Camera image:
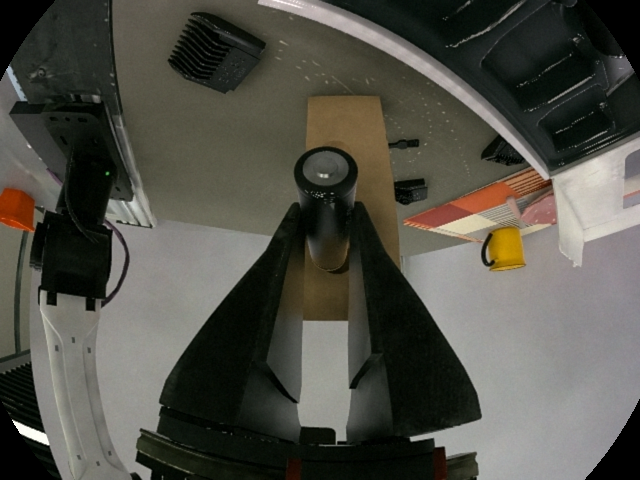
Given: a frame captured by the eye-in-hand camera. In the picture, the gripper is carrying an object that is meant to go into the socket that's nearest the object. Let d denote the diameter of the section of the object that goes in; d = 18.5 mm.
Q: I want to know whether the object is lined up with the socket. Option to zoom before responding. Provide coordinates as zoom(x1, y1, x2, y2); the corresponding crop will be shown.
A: zoom(270, 170, 390, 290)
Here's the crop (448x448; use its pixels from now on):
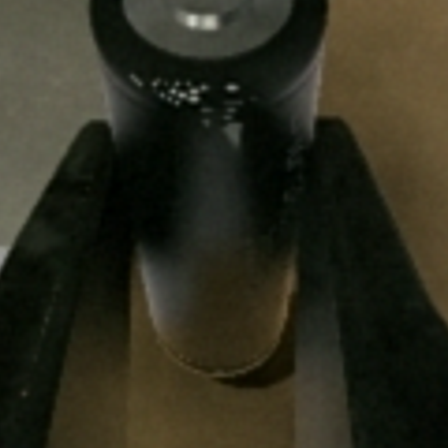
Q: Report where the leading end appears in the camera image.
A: [219, 314]
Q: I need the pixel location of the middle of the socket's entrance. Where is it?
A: [250, 317]
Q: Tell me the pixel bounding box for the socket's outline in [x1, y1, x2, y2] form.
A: [179, 248, 320, 389]
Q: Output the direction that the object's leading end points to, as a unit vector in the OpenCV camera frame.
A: [0.04, 0.40, 0.91]
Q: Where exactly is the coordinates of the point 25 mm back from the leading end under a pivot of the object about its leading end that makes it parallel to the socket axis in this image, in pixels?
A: [211, 269]
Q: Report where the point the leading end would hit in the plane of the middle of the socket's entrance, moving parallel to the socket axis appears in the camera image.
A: [219, 317]
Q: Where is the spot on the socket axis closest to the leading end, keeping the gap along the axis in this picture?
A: [250, 314]
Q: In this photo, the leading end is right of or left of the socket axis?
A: left
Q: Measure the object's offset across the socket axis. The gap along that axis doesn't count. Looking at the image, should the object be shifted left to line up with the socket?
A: No
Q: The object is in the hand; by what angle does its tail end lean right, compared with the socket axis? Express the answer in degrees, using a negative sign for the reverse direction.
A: 1.2
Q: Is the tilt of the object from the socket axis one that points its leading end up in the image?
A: no
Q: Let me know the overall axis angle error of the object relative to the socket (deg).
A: 9.2
